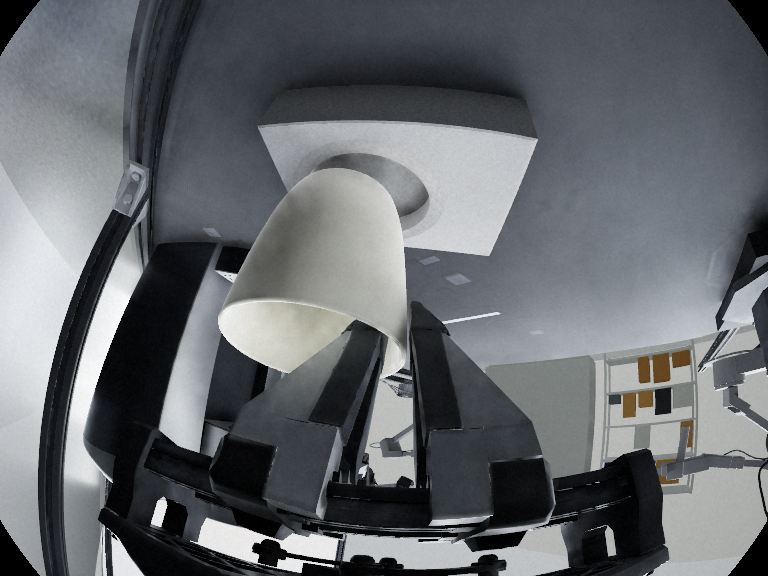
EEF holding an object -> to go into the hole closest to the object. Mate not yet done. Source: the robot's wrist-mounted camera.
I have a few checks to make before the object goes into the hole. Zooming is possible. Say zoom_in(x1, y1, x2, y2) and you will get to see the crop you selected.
zoom_in(170, 120, 520, 470)
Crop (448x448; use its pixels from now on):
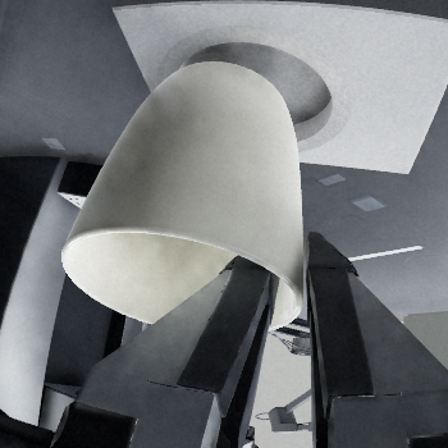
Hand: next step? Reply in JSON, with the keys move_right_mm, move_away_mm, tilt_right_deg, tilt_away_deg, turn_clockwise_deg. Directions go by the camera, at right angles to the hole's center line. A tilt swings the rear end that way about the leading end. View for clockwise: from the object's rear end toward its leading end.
{"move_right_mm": 11.7, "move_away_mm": -6.4, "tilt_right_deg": -1, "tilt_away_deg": 12, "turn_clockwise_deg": 0}
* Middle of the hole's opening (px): [252, 101]
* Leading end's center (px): [221, 115]
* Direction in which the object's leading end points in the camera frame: [0.08, -0.82, 0.57]
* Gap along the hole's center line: 6.7 mm
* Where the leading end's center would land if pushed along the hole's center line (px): [224, 103]
